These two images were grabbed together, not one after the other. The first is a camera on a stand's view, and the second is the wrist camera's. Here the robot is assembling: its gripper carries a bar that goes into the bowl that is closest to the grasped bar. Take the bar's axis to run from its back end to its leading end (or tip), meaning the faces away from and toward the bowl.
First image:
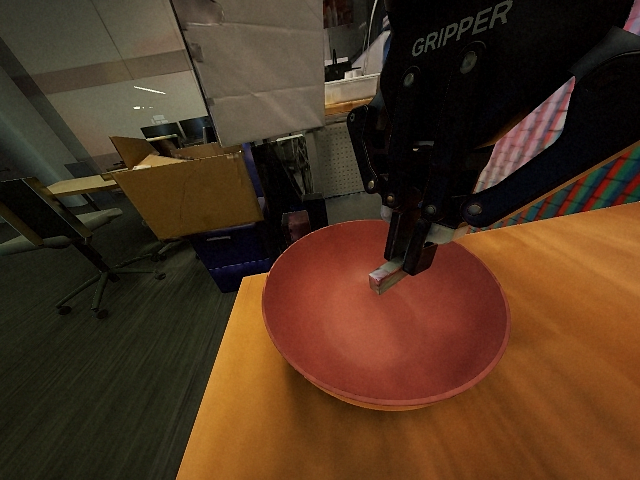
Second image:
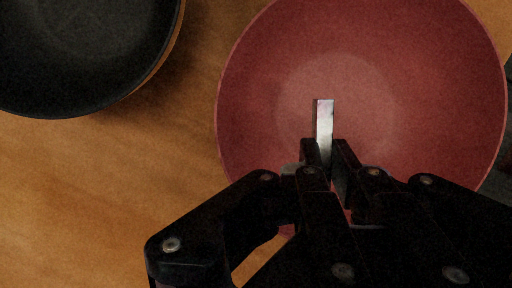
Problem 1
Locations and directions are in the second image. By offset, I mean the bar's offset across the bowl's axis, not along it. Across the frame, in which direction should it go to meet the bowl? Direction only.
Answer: right
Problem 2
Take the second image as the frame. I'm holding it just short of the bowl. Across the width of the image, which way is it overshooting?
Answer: To the left.
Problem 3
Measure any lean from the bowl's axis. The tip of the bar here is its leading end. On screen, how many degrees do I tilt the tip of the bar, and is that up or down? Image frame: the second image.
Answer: 3°, up
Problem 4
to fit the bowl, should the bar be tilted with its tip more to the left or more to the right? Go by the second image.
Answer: right
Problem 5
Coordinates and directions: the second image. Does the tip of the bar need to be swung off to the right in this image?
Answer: Yes.
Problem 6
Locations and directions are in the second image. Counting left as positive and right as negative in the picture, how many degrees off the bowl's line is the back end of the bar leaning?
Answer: -2°
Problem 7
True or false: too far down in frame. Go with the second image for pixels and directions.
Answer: True
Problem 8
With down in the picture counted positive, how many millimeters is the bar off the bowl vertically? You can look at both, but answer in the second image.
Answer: 13.9 mm
